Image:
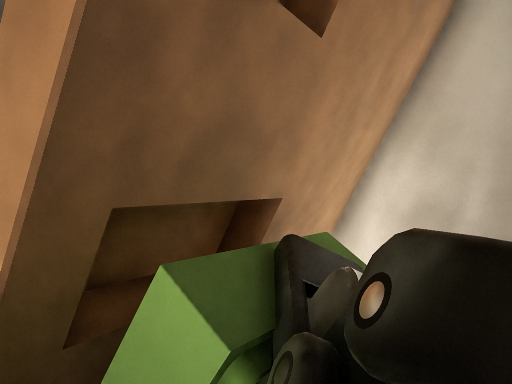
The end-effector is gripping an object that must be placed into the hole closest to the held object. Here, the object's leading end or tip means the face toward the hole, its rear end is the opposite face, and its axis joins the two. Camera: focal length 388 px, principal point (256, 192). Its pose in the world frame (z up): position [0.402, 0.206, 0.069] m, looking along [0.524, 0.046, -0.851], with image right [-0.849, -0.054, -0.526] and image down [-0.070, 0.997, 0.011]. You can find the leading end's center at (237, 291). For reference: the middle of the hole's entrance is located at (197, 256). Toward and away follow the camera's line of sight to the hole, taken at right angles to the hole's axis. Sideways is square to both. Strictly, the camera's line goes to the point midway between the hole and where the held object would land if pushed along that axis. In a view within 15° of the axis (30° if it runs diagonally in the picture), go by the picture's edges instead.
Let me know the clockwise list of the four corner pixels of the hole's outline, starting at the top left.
(112, 207), (282, 197), (242, 281), (61, 350)
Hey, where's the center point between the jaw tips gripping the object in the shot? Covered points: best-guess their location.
(283, 310)
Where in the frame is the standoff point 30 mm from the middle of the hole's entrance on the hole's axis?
(287, 330)
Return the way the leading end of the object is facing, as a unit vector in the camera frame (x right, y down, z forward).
[-0.66, -0.58, 0.48]
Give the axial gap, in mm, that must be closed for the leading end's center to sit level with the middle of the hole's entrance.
13.7 mm
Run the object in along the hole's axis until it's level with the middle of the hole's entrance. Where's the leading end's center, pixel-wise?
(199, 260)
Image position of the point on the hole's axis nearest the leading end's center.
(235, 287)
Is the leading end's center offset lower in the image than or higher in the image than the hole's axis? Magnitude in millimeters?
0.6 mm lower
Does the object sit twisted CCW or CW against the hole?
It sits twisted 2.0° CCW.
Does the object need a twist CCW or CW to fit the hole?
It needs a 2.0° twist CW.
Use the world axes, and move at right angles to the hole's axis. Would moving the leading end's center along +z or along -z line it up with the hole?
+z
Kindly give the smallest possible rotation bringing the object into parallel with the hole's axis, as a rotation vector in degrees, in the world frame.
[-2, -4, 6]
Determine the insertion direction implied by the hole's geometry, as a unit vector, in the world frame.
[0.91, -0.42, 0.00]
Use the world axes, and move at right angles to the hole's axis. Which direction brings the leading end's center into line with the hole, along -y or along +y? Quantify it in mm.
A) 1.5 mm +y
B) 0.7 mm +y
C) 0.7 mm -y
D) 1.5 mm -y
D
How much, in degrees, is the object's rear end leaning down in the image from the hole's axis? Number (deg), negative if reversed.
7.5
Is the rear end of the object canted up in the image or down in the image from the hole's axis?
down
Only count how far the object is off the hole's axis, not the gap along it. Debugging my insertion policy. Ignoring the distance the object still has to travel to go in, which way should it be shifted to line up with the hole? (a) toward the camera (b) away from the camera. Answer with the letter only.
a
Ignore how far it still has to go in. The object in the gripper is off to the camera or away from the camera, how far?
Away from the camera, 2.4 mm.
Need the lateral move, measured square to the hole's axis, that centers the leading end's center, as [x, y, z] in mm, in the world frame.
[-0.7, -1.5, 1.7]
